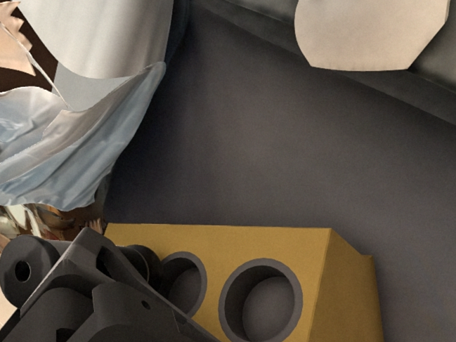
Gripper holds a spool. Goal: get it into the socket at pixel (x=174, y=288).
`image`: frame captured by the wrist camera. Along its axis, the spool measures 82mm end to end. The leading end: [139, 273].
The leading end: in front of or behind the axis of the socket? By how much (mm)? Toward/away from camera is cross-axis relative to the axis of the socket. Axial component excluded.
behind, 19.5 mm

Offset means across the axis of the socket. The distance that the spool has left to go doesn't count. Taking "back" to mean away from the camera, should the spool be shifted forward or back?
forward

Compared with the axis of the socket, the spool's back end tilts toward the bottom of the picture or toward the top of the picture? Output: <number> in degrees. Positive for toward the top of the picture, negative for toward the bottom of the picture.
-13

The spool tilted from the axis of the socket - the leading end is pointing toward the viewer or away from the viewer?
away

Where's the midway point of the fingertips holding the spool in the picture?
[75, 260]

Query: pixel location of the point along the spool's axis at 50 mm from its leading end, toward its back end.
[77, 272]

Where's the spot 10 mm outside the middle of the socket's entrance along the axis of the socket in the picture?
[160, 281]

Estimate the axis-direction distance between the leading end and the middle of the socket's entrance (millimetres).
6.5 mm

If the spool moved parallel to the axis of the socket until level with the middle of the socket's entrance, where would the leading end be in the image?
[148, 278]

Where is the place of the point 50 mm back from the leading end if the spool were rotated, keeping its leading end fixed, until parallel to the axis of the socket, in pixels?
[65, 235]
